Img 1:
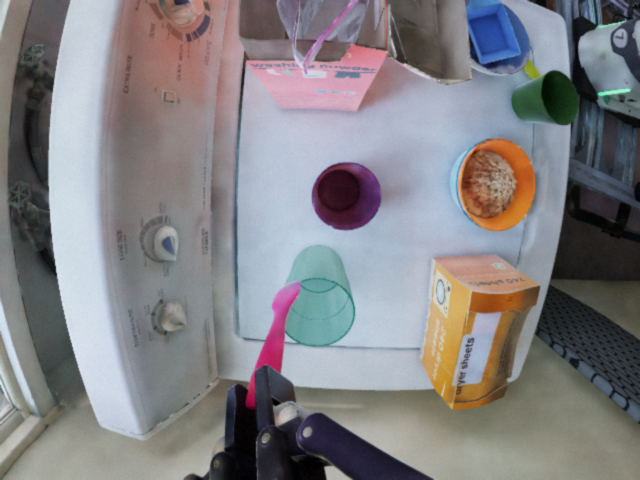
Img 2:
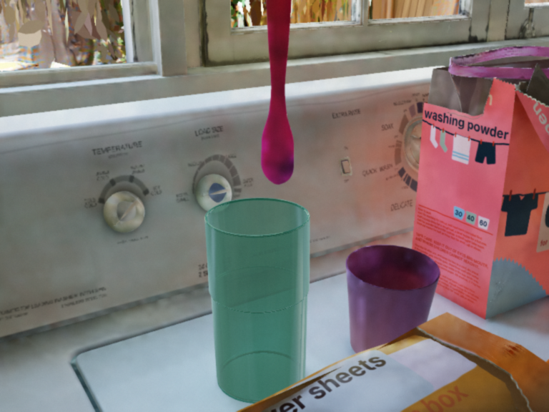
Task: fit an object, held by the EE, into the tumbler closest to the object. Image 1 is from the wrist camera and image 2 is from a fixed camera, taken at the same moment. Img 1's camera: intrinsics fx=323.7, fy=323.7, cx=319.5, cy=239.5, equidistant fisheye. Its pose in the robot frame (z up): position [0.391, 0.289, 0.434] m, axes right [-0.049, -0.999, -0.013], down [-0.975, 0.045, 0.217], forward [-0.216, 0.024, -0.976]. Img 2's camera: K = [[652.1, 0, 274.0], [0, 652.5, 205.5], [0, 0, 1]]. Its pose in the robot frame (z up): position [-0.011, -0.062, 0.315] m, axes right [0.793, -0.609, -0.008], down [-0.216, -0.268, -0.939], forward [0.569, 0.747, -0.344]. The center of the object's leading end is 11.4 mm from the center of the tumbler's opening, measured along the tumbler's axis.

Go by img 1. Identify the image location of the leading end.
(289, 284)
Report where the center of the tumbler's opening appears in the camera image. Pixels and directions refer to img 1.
(316, 314)
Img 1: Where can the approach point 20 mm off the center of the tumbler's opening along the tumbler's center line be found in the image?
(315, 323)
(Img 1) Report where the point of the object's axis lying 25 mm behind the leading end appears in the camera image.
(286, 294)
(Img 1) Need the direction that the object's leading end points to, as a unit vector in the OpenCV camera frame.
[0.00, -0.21, 0.98]
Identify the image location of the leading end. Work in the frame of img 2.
(277, 183)
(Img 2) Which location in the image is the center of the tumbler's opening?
(257, 215)
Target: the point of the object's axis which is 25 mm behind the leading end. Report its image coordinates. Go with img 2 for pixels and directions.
(277, 153)
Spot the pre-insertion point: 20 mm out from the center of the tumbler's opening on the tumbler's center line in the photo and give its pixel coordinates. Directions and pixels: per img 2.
(256, 190)
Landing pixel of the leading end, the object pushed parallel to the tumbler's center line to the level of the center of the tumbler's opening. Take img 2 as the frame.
(277, 197)
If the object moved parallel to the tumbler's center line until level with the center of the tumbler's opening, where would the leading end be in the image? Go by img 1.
(290, 280)
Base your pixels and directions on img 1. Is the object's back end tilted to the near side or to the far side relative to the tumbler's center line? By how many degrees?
0°
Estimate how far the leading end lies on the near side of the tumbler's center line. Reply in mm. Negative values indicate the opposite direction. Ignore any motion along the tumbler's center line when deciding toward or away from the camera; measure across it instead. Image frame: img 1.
30.9
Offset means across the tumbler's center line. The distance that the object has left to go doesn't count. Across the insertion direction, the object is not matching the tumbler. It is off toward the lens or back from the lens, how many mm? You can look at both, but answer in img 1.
Toward the lens, 30.9 mm.
